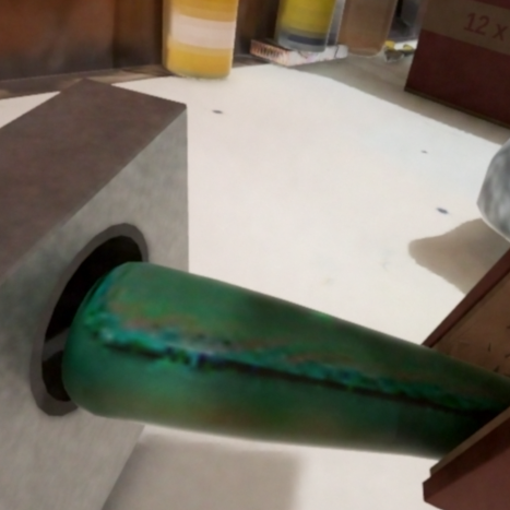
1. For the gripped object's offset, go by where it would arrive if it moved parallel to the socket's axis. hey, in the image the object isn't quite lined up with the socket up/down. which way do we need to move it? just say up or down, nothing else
up
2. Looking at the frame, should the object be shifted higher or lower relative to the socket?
Higher
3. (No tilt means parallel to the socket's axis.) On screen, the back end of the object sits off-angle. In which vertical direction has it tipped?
Up
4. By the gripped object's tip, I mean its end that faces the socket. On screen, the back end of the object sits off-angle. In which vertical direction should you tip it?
Down
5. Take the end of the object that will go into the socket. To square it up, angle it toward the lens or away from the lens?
Away from the lens
